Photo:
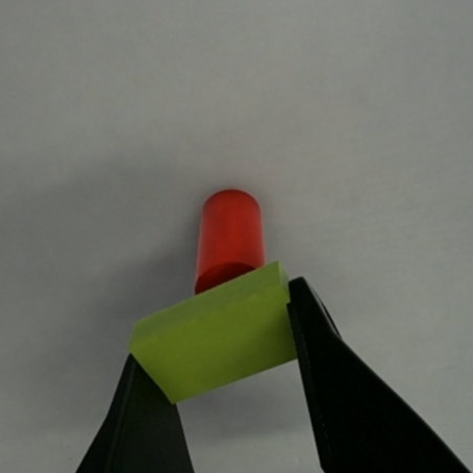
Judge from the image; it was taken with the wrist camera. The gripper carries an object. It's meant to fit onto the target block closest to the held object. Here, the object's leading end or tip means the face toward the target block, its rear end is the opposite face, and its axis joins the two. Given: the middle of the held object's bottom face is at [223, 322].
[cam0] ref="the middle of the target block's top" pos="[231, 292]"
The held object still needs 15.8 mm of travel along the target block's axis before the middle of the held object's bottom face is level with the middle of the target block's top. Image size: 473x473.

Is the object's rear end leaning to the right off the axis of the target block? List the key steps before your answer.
Leading end at [223, 322]
10 mm back along its center line: [221, 342]
If it were straight, that would be at [223, 345]
The difference has a component of 1.8 px to the left
At about 3.39 px/mm, that's 1.8 / 3.39 = 0.5 mm
Its rear end leans asin(0.5 / 10) = 3° that way, so its leading end points to the right
Final answer: no
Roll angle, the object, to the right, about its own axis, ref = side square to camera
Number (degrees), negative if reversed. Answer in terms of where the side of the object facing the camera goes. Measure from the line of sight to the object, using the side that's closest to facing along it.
-34
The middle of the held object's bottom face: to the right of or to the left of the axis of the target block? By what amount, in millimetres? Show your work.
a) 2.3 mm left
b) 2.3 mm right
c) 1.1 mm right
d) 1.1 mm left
Leading end at [223, 322], target block at [231, 292]
Gap along the axis ≈ 15.8 mm
Pushed straight on, it lands at [224, 290]
Its miss has a component of 7.0 px to the left
Scale that way ≈ 2.98 px/mm
Offset = 7.0 / 2.98 = 2.3 mm
Final answer: a
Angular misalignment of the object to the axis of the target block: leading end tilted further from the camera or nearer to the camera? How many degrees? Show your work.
If it were straight, the object would be seen about 42° from end-on
It's seen about 37° from end-on
Its rear end leans 42 - 37 = 5° nearer to the camera, so its leading end points further from the camera
Final answer: 5° further
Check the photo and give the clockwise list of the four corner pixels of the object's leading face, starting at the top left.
[135, 321], [278, 259], [316, 323], [177, 376]
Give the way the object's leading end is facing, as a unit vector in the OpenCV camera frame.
[0.11, -0.48, 0.87]
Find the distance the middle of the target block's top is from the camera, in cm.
18.2 cm
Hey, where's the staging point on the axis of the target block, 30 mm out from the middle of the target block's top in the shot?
[231, 356]
